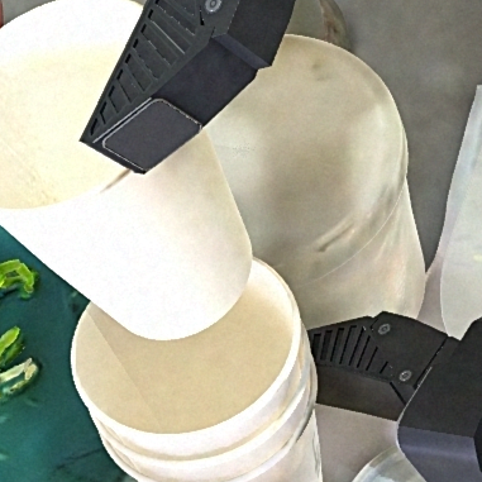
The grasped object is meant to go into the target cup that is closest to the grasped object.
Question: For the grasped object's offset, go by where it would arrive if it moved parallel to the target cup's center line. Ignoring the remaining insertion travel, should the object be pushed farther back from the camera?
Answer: No.
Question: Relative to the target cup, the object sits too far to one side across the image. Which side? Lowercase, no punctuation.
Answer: right
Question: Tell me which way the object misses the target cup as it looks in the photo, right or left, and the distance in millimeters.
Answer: Right, 7 millimeters
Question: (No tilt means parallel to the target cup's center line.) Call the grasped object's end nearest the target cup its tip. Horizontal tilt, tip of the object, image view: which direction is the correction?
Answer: Left
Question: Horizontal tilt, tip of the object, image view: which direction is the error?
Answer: Right
